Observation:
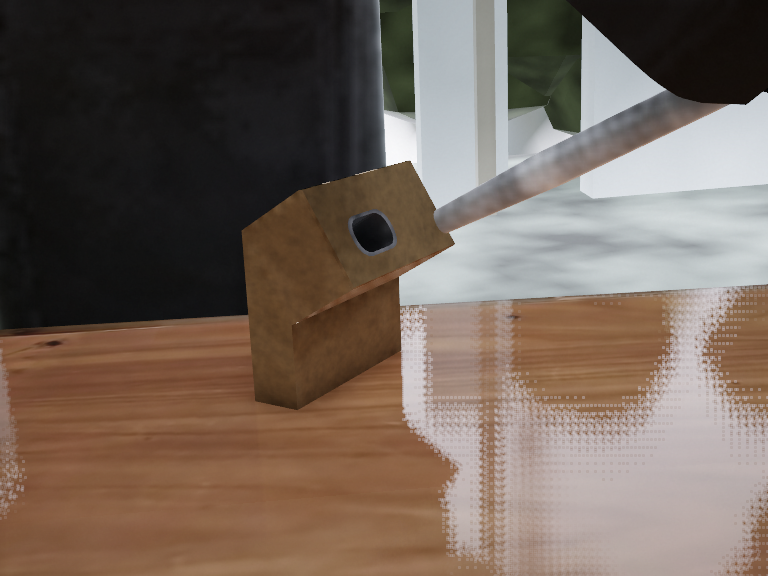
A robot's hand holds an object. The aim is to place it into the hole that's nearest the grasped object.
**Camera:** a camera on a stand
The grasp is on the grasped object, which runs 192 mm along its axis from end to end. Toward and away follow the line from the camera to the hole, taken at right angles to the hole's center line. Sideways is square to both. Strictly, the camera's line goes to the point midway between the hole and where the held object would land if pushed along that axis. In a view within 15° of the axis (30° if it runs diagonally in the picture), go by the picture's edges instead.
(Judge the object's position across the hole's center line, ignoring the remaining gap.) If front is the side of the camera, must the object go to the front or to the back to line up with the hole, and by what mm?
To the front, 5.1 mm.
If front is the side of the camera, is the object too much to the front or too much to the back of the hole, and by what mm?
Too much to the back, 5.1 mm.
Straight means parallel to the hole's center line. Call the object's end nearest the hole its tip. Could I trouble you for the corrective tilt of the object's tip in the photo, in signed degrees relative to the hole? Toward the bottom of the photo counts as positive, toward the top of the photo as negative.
+4°
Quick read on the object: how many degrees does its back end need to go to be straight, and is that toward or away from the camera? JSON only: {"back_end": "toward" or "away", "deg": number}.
{"back_end": "away", "deg": 5}
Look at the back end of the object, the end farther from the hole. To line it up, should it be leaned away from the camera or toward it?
Away
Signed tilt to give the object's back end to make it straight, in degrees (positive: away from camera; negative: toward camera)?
+5°
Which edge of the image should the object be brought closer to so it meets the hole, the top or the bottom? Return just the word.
top
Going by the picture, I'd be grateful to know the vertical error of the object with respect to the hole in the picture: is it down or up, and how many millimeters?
Down, 6.4 mm
